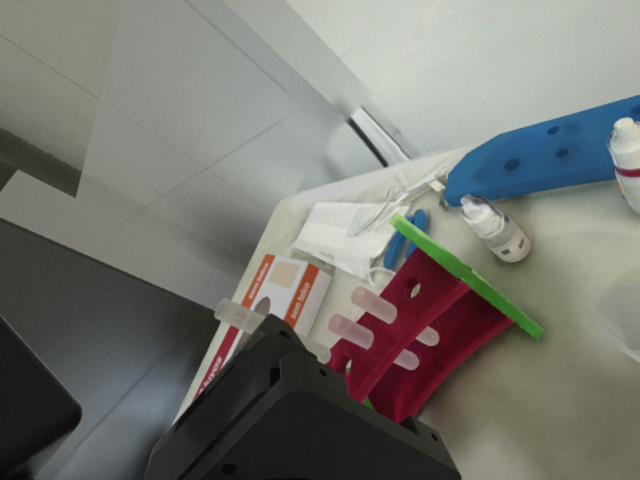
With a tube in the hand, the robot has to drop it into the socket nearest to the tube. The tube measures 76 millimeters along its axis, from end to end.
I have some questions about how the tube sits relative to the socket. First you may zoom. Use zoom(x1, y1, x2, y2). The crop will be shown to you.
zoom(300, 310, 400, 410)
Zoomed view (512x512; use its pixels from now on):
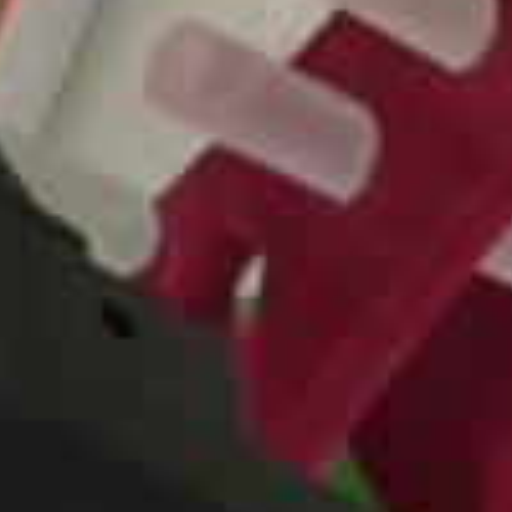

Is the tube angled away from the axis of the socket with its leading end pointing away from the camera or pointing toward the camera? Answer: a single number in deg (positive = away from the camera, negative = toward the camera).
-1
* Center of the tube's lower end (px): (145,244)
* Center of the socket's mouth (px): (220,277)
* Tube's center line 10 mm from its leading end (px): (84,215)
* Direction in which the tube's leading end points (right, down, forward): [0.72, 0.49, 0.48]
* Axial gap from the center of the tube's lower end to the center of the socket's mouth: 10 mm
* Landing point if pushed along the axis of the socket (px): (204,270)
